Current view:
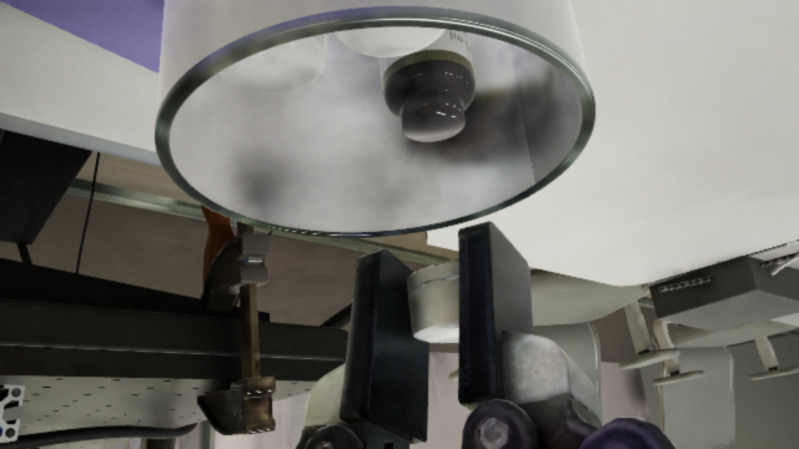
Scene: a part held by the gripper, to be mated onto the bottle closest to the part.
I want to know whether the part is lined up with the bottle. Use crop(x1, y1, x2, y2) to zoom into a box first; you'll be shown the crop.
crop(290, 40, 580, 330)
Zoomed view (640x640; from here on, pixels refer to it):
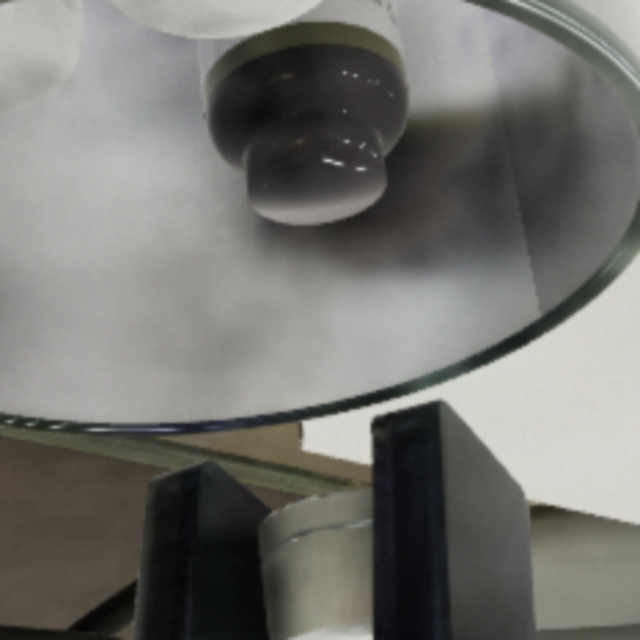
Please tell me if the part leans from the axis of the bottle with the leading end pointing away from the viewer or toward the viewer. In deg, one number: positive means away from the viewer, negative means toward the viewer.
+0.8
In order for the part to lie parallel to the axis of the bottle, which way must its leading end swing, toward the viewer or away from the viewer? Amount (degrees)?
0.8 degrees toward
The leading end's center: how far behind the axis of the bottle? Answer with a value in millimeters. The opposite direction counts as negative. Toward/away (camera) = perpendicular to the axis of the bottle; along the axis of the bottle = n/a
+2.6
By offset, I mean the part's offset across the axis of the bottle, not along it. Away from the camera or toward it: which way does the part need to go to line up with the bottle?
toward
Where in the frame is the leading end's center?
(359,520)
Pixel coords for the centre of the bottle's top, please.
(317,189)
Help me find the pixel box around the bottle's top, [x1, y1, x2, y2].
[249, 150, 385, 224]
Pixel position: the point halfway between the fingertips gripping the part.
(335,483)
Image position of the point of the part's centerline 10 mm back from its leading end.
(370,613)
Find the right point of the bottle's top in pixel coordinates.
(387,179)
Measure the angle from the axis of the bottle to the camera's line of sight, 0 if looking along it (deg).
59.1
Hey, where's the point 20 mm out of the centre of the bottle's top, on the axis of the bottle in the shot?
(337,347)
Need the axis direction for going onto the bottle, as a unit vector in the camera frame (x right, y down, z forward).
[-0.09, -0.92, 0.37]
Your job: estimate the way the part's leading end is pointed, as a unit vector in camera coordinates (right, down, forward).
[-0.08, -0.92, 0.39]
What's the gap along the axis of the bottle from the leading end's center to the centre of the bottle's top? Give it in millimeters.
39.0 mm
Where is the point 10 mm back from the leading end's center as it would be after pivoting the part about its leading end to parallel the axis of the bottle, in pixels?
(371,613)
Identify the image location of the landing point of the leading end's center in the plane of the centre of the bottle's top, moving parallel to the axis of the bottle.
(318,200)
